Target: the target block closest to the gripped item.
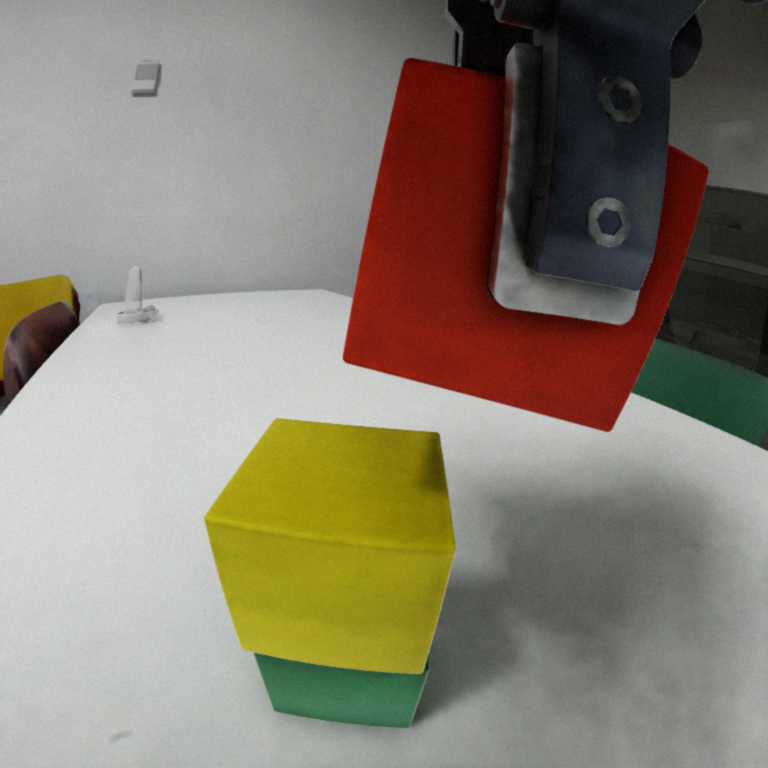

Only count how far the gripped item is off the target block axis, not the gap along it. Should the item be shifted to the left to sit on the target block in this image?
Yes

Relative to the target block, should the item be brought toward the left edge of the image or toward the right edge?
It should be brought toward the left edge.

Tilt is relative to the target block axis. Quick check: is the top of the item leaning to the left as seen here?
No.

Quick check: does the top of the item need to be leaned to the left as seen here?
Yes.

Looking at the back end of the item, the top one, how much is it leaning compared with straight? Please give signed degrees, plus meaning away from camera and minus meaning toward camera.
-7.9°

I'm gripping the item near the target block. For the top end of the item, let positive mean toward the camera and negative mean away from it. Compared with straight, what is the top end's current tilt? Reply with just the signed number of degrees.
7.9

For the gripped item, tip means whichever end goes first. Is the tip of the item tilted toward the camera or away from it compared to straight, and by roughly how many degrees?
Away from the camera, 7.9°

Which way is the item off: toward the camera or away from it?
Away from the camera, 6.1 mm.

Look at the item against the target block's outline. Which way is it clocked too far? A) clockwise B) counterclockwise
A

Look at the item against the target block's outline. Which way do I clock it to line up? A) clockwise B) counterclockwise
B

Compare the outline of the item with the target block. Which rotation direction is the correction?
Counterclockwise
